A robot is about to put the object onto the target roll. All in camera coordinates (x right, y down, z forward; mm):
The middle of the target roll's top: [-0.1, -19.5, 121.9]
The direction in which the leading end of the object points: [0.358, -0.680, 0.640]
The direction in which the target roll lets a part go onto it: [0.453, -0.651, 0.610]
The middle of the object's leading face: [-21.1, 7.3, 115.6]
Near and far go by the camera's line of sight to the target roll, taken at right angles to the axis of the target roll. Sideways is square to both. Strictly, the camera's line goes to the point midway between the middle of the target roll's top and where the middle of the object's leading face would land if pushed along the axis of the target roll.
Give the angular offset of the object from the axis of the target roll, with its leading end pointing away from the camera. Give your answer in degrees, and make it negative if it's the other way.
3.1
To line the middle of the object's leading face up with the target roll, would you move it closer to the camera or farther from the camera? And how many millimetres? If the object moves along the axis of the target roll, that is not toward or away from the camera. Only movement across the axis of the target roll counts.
15.8 mm closer
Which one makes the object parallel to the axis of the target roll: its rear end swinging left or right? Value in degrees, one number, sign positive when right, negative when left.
-5.1
